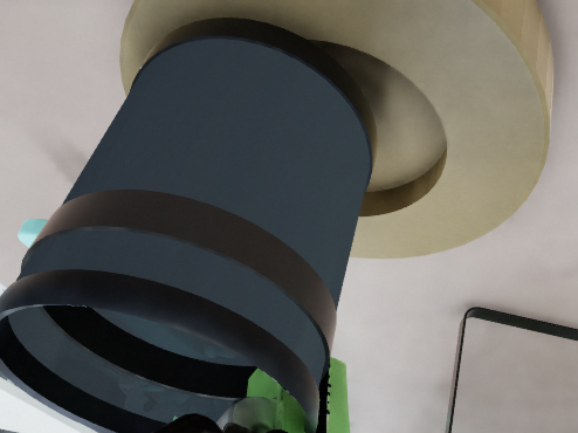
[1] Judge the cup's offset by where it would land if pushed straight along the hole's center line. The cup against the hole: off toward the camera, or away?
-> toward the camera

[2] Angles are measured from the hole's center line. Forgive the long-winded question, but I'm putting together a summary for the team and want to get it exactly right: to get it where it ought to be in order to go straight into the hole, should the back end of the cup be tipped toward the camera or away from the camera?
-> Away

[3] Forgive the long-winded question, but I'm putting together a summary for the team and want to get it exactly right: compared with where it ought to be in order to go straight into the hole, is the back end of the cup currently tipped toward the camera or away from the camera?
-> Toward

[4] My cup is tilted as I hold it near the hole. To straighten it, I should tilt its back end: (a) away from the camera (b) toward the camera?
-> a

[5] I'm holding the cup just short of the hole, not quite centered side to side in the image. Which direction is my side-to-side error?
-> Leftward.

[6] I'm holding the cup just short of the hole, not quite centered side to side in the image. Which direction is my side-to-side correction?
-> Rightward.
